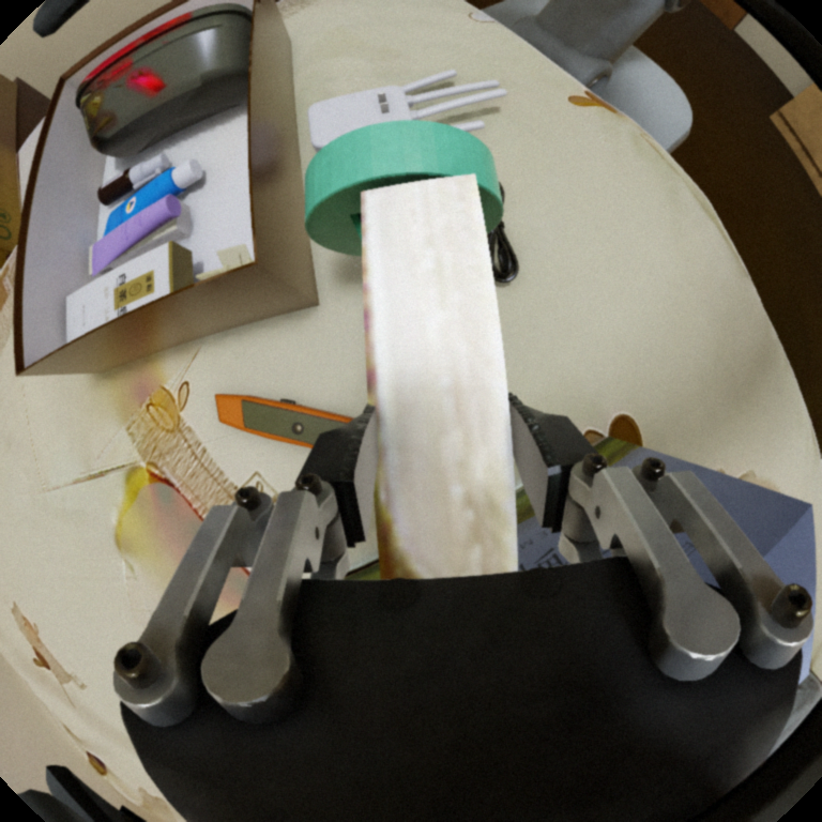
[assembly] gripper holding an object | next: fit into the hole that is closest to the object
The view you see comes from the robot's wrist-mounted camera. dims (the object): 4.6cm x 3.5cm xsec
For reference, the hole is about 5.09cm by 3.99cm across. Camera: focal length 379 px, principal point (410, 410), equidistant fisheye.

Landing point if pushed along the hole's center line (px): (422, 193)
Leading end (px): (424, 205)
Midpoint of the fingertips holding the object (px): (440, 410)
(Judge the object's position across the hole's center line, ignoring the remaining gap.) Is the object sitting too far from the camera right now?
No
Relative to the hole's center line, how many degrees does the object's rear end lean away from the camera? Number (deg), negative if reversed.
-9
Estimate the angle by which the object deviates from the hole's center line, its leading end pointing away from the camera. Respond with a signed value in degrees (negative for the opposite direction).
+9
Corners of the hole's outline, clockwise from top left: (349, 214), (456, 204), (451, 235), (362, 243)
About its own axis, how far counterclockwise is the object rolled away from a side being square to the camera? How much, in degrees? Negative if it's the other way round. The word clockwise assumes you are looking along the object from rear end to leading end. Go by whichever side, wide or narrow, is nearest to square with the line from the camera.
+6
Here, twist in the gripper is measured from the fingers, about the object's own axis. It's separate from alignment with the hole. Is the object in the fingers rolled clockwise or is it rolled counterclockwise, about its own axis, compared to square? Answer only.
Counterclockwise
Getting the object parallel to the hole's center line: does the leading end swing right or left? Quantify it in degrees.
1° left
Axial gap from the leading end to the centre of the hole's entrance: 6 mm
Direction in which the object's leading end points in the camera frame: [-0.07, -0.99, 0.10]
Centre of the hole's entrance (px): (405, 224)
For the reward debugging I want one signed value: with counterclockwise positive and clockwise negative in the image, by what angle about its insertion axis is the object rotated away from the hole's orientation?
8°
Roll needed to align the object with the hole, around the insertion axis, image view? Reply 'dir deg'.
cw 8
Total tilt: 9°
